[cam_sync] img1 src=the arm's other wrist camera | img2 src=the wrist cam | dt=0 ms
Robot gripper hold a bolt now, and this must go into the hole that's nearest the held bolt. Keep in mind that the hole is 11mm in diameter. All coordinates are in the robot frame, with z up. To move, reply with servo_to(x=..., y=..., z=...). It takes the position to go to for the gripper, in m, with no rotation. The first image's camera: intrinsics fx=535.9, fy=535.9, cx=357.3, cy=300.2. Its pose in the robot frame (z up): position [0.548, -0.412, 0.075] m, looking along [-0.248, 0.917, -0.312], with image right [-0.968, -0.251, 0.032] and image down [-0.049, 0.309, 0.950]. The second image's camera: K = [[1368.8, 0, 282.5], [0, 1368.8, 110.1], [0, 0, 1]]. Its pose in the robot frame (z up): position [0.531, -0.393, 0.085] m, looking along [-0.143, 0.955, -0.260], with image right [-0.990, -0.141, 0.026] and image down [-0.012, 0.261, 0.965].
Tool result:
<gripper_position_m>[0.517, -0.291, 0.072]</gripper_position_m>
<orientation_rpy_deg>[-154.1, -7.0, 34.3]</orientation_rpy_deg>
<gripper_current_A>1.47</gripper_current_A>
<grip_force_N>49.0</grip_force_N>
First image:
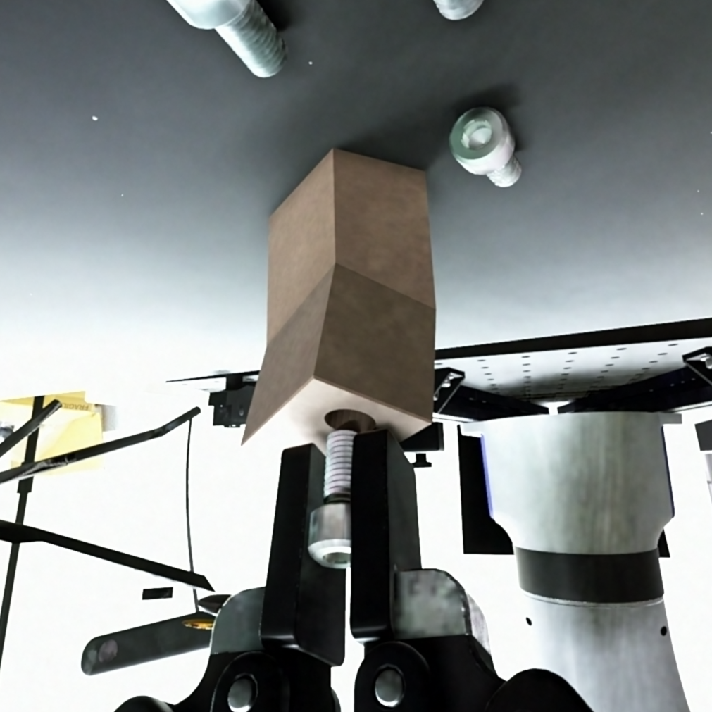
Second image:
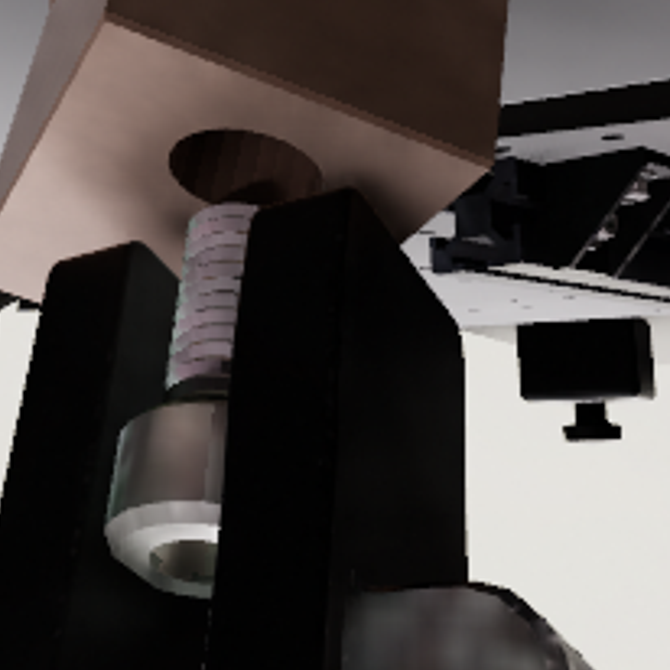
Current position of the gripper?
[0.517, -0.291, 0.072]

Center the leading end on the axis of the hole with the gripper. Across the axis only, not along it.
servo_to(x=0.517, y=-0.297, z=0.070)

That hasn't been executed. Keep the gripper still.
servo_to(x=0.517, y=-0.291, z=0.072)
